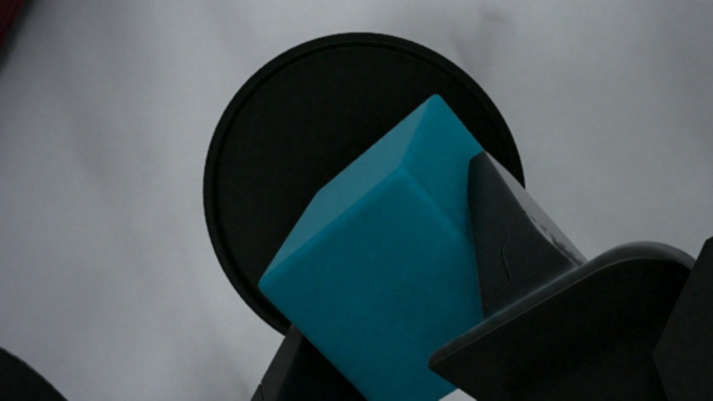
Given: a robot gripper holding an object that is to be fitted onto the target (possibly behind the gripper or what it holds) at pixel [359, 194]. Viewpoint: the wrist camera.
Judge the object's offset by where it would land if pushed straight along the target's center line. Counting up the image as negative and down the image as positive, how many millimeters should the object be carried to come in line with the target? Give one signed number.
-2.9 mm

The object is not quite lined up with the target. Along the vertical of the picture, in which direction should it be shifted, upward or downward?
Upward

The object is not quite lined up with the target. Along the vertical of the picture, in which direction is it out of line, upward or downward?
Downward

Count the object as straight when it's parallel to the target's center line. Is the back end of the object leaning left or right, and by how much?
Left, 7°

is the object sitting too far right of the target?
yes

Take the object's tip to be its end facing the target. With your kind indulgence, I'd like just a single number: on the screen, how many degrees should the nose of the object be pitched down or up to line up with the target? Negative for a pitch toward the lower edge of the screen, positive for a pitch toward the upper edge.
-25°

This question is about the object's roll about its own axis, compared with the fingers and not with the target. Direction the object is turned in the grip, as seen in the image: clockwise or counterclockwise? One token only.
clockwise

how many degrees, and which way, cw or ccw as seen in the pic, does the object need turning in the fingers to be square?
2° ccw

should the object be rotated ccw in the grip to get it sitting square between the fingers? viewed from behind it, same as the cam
yes
